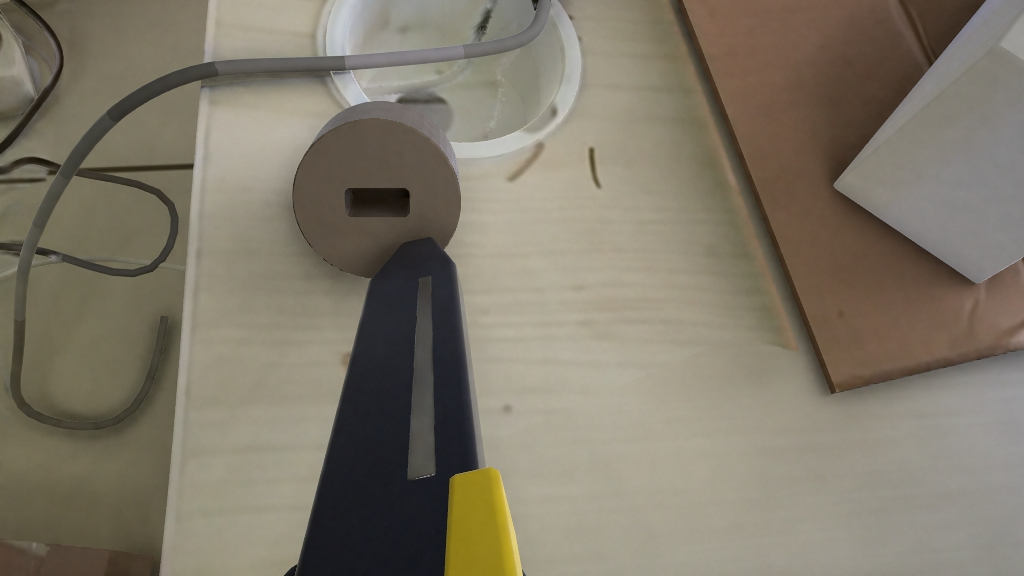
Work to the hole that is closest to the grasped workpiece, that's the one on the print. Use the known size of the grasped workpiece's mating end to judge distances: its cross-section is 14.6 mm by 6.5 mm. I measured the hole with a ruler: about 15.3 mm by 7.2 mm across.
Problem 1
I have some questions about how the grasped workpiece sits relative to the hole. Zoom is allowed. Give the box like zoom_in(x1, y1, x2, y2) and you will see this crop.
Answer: zoom_in(310, 160, 550, 400)
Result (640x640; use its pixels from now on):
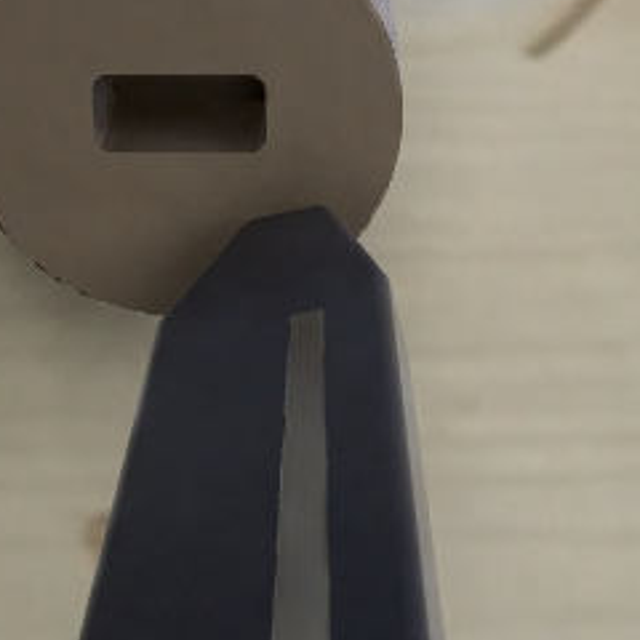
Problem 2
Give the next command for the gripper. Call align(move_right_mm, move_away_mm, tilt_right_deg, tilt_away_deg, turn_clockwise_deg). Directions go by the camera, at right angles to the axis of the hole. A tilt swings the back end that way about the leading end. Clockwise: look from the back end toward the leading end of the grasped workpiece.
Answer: align(-11.0, -7.2, 0, -1, 13)
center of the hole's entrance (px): (179, 114)
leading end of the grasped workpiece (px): (289, 224)
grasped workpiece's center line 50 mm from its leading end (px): (276, 483)
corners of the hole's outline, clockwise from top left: (90, 74), (265, 74), (267, 152), (95, 152)
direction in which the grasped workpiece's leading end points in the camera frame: [-0.09, -0.40, 0.91]
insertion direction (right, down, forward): [-0.08, -0.38, 0.92]
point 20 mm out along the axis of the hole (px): (162, 185)
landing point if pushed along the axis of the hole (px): (290, 207)
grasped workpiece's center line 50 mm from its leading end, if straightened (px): (272, 471)
